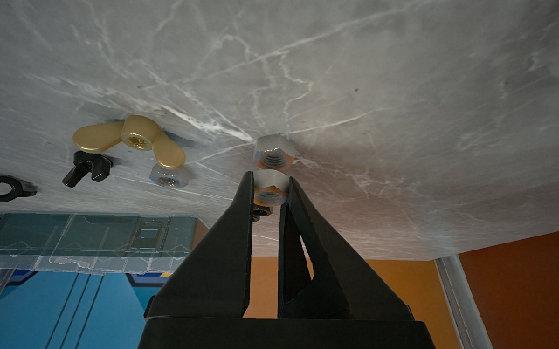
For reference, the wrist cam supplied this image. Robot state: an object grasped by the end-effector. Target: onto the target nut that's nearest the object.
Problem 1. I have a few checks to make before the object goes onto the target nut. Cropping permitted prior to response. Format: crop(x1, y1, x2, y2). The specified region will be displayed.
crop(220, 140, 320, 240)
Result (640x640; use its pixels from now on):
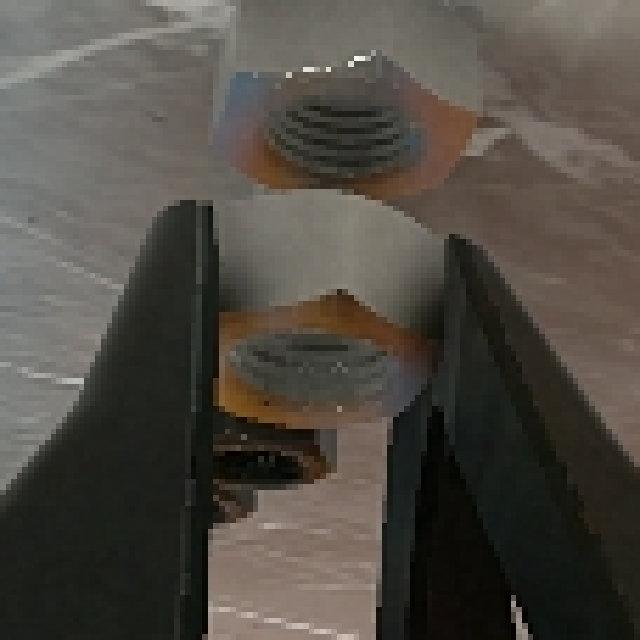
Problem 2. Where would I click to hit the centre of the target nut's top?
[341, 144]
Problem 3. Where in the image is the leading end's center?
[315, 257]
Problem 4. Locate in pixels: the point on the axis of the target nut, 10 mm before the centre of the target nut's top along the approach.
[338, 236]
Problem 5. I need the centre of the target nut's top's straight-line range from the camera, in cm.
12.7 cm
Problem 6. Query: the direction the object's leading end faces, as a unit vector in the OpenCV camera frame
[0.02, -0.84, 0.55]
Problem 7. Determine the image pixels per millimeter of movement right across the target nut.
10.5
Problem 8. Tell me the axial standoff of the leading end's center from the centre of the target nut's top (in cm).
1.1 cm
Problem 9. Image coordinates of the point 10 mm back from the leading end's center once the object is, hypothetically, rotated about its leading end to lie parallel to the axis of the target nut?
[310, 356]
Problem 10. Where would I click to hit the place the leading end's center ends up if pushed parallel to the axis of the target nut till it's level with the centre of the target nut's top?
[319, 156]
